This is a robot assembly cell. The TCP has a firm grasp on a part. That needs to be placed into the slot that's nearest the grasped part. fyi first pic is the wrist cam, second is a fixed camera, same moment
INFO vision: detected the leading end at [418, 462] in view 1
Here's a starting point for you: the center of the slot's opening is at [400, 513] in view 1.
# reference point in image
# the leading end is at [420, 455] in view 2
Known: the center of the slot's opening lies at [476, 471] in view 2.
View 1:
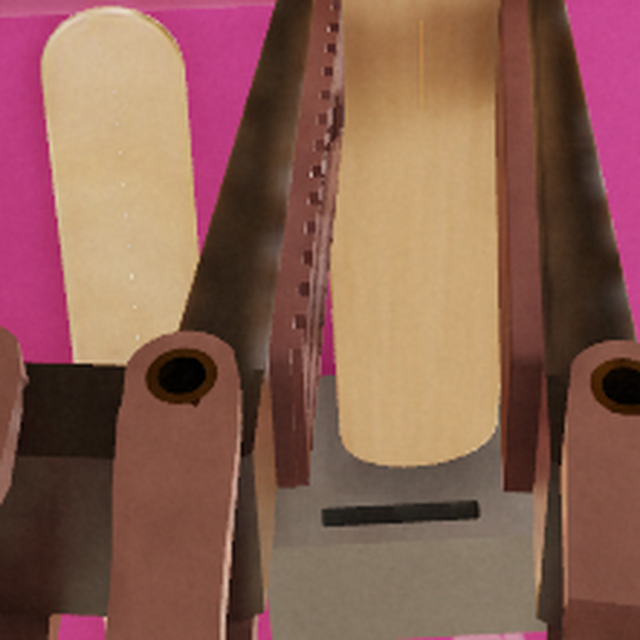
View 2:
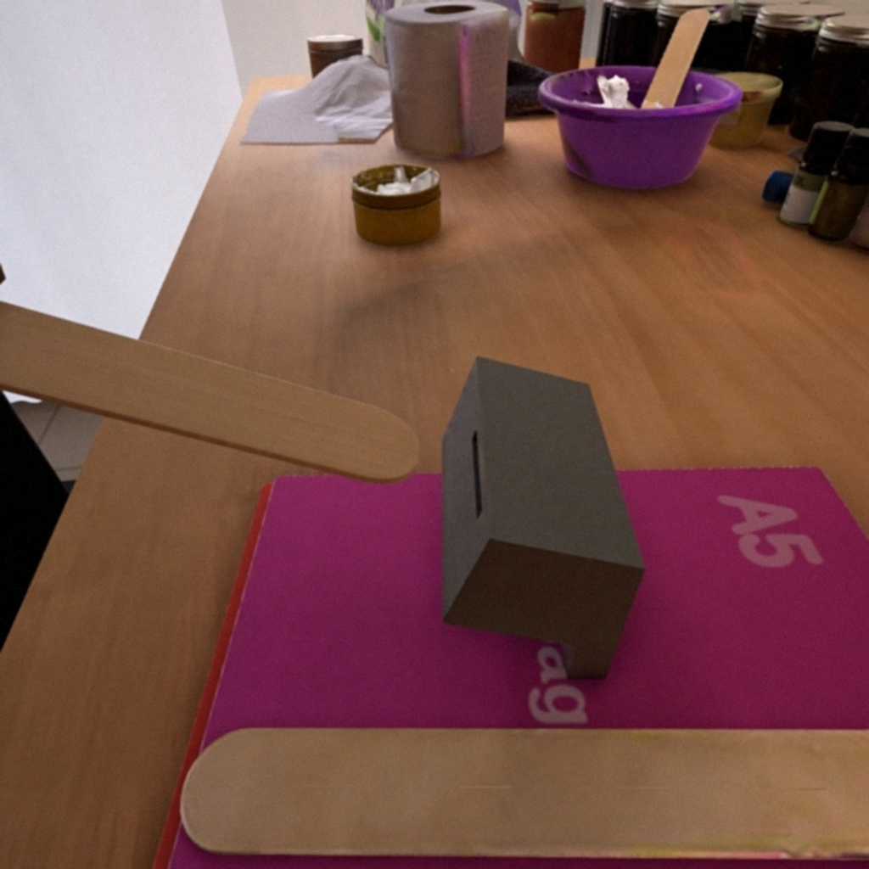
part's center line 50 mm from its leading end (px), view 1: [421, 303]
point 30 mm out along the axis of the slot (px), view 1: [400, 418]
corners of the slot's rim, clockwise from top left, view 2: [476, 428], [482, 511], [476, 521], [471, 438]
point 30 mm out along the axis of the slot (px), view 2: [355, 445]
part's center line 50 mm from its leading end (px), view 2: [210, 397]
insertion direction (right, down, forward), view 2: [0.96, 0.21, 0.19]
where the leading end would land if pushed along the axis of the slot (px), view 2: [473, 467]
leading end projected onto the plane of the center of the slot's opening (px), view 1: [417, 504]
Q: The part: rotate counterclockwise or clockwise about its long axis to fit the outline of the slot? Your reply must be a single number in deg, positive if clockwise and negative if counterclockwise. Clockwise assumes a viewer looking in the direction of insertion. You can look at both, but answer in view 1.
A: 2
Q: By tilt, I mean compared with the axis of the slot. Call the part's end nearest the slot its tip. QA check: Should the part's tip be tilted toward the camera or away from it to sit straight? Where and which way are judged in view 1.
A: The tip should be tilted 4° toward the camera.
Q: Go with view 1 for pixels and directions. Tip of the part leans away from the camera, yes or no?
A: Yes
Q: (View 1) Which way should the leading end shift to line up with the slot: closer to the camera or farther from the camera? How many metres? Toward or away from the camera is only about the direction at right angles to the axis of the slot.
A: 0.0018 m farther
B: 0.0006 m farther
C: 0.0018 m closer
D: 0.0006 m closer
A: C
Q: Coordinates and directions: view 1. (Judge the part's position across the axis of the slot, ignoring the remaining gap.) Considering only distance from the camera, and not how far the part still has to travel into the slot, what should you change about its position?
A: Move it closer to the camera
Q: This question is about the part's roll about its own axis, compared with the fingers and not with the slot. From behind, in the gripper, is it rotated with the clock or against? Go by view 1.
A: against
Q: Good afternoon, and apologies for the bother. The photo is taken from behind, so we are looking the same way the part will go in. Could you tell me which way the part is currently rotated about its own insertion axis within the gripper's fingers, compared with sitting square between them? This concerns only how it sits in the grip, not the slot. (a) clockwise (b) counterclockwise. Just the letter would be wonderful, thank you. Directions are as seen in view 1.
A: b
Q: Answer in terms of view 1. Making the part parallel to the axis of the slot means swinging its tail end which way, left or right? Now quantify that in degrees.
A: 0 deg
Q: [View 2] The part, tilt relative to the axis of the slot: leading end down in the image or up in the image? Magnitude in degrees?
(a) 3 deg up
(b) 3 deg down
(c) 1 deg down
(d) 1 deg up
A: b
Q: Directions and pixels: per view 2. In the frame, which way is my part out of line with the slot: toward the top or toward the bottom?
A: top
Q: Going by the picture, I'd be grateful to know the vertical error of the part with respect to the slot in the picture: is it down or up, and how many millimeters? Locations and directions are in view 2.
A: Up, 1.0 mm
